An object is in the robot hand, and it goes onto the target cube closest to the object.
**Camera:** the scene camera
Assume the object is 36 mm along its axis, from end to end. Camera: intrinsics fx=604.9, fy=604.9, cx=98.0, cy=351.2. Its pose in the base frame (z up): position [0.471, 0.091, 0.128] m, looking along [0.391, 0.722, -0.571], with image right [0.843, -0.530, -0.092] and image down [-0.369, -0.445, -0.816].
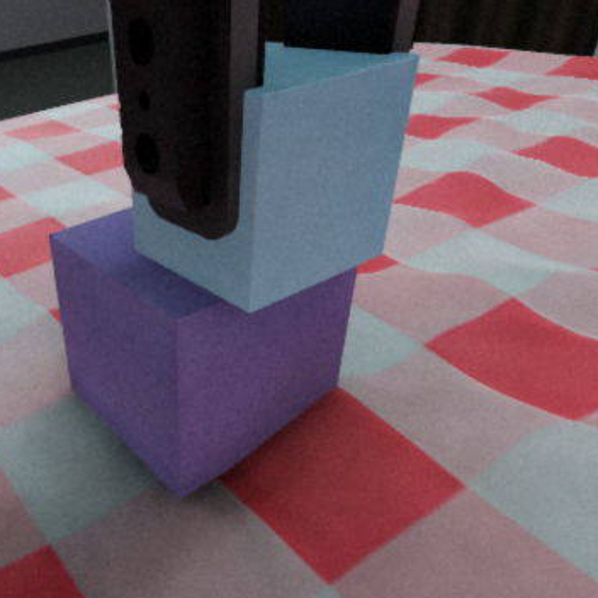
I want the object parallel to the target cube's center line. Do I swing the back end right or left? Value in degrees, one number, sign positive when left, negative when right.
0
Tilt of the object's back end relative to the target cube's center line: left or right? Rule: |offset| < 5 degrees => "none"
none
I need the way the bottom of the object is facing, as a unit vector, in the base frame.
[-0.01, -0.01, -1.00]
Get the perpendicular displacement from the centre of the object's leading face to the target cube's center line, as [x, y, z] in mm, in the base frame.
[-0.4, 17.6, 0.0]
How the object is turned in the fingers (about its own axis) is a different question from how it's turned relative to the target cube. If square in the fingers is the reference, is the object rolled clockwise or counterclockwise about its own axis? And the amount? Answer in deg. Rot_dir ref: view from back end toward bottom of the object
Clockwise, 1 degree
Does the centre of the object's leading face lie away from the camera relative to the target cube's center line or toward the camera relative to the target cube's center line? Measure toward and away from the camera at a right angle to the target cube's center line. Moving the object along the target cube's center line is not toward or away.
Toward
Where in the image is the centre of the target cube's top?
(195, 235)
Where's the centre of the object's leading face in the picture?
(252, 252)
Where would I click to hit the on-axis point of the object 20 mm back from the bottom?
(258, 154)
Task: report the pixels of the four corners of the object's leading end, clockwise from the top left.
(134, 250), (255, 207), (383, 255), (249, 314)
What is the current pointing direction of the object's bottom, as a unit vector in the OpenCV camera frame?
[0.09, 0.83, 0.56]
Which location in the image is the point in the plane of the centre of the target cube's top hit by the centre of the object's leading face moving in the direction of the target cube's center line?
(252, 260)
